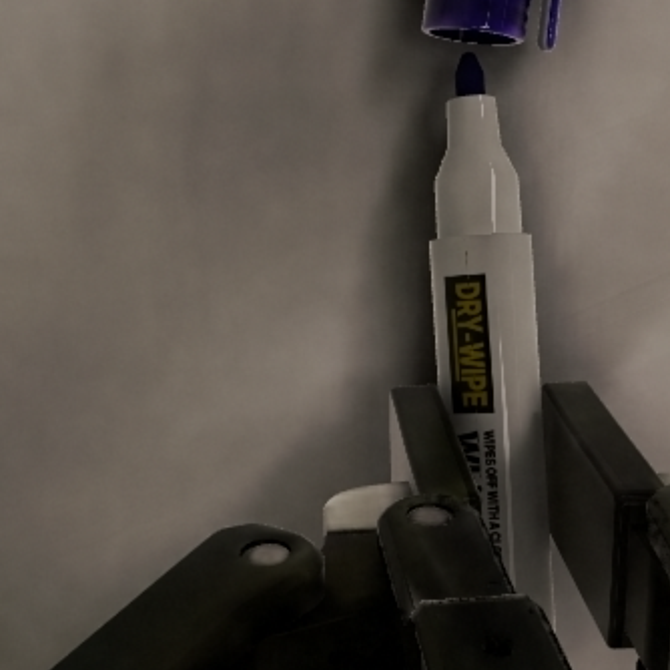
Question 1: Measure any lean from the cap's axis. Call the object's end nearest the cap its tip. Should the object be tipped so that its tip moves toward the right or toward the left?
Its tip should move toward the right.
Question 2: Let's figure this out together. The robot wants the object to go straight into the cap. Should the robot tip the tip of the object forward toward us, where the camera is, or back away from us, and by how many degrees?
Forward toward us, 6.5 degrees.
